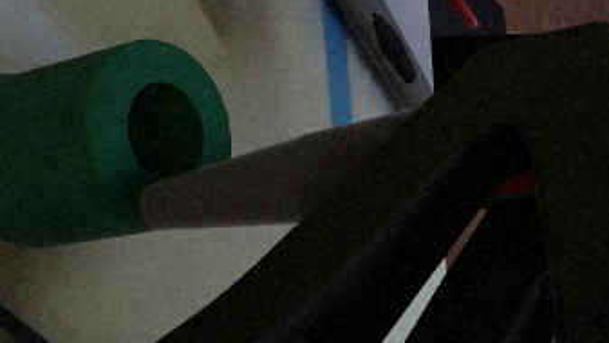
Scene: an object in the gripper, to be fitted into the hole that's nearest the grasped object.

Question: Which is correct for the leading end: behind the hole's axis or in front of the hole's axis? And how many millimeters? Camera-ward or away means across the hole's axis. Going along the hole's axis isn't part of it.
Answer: 10.5 mm in front
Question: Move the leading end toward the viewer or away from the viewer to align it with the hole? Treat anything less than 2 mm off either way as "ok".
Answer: Away
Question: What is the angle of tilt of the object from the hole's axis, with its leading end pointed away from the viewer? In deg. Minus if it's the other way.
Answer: +3
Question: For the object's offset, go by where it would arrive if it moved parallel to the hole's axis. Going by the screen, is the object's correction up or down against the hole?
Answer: The correction is up on the screen.
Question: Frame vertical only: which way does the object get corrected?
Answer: Toward the top
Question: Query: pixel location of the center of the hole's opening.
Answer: (167, 131)
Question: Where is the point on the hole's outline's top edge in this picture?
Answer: (158, 81)
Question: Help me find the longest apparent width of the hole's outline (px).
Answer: 101
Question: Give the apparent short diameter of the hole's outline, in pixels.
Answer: 74
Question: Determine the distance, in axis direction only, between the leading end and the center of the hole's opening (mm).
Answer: 6.0
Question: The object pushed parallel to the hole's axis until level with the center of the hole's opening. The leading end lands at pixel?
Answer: (121, 213)
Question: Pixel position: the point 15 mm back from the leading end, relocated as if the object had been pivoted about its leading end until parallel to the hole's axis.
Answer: (253, 190)
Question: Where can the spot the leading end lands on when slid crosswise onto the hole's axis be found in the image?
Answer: (201, 124)
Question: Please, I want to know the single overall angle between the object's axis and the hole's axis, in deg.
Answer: 3
